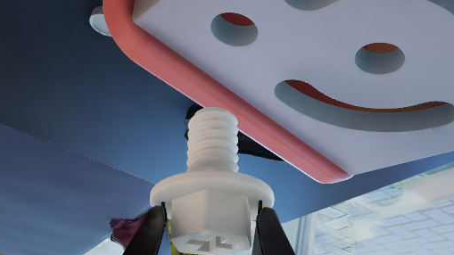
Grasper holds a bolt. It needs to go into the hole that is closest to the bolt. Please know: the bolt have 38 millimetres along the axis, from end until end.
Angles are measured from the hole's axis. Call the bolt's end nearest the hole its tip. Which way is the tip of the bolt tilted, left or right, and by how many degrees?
Left, 11 degrees

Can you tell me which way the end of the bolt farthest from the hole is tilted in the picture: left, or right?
Right

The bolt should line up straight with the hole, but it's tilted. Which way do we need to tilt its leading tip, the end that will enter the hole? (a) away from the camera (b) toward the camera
b
